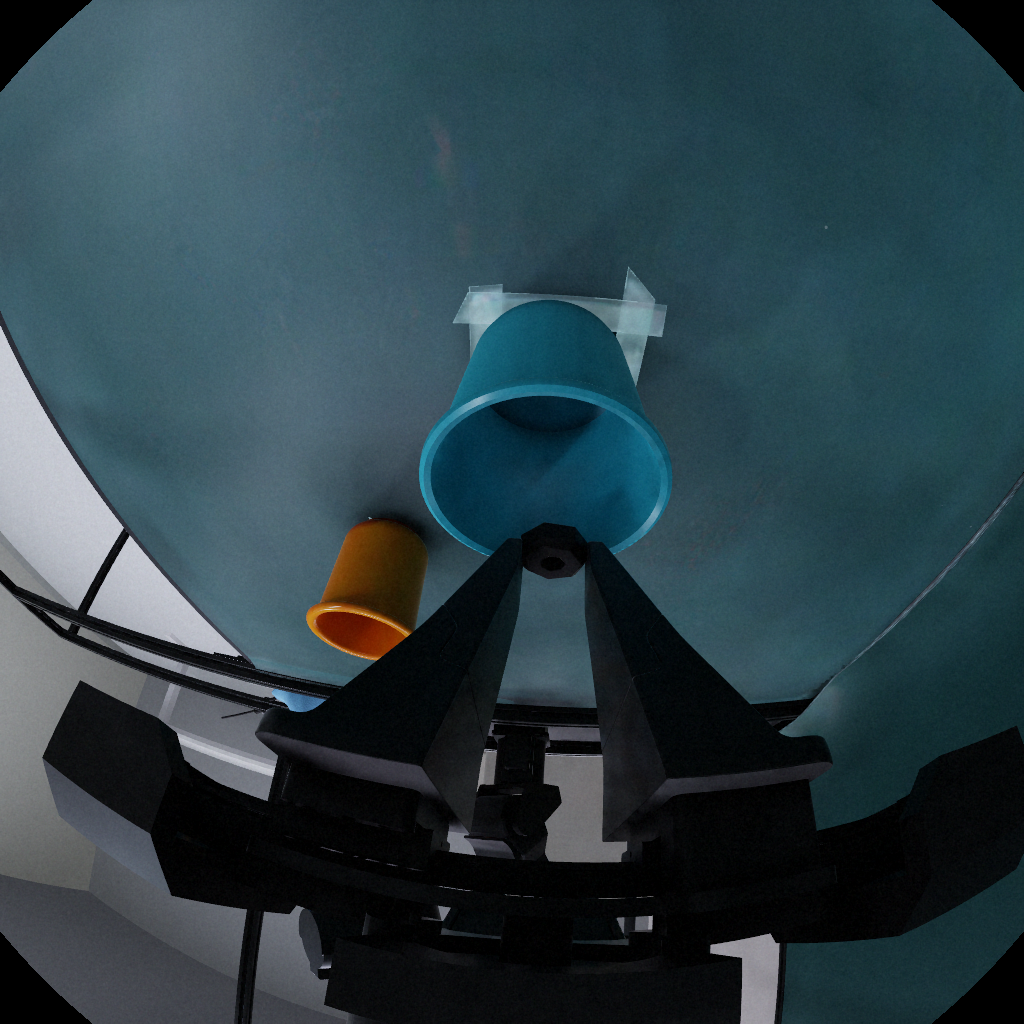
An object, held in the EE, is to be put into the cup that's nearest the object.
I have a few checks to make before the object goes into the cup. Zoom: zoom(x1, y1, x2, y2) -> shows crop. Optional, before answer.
zoom(400, 330, 840, 770)
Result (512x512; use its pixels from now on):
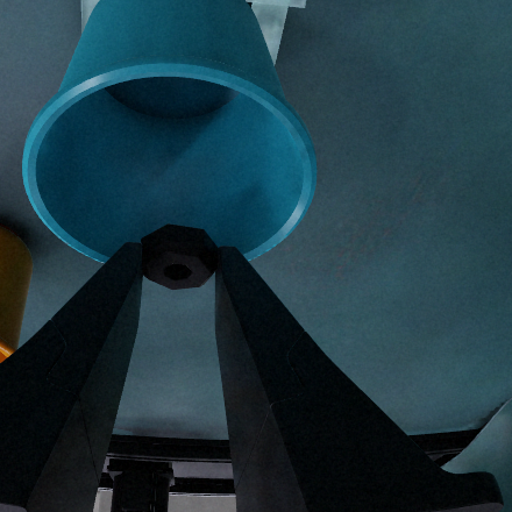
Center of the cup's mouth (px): (168, 192)
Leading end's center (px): (179, 248)
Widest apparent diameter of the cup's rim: 274 px
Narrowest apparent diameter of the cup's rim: 196 px
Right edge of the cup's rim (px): (304, 196)
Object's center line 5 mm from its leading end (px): (178, 265)
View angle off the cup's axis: 46°
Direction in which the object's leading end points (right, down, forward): [0.12, -0.75, 0.66]
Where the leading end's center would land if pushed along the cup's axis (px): (180, 221)
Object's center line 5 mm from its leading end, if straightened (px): (179, 265)

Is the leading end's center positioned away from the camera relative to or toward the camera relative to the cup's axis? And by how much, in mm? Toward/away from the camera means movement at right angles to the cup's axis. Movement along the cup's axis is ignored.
10.0 mm away

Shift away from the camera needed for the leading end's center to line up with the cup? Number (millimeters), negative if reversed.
-10.0

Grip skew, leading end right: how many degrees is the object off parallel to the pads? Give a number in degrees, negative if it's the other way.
+2
